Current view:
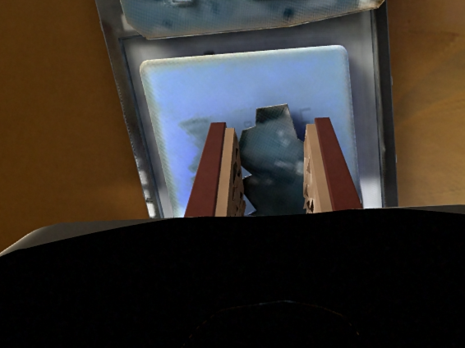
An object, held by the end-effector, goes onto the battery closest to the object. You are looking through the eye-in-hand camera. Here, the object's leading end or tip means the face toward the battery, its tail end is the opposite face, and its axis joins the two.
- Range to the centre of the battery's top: 10.8 cm
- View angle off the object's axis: 8°

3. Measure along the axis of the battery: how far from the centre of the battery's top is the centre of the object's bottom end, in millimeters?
Unclear when looking along the axis: probably 2 to 14 mm. A look from the side would settle it.
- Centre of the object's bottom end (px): (277, 197)
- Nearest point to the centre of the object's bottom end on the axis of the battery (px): (264, 193)
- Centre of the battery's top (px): (264, 189)

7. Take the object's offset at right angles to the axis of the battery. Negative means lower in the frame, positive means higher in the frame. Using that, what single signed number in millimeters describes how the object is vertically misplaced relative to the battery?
-1 mm

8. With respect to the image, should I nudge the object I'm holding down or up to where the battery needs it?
up

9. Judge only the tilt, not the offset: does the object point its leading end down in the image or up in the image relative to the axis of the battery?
Down

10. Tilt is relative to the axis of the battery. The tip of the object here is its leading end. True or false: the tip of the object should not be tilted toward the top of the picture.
False
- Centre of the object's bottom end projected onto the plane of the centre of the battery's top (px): (277, 193)
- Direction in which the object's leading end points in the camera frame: [-0.03, -0.15, 0.99]
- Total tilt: 8°
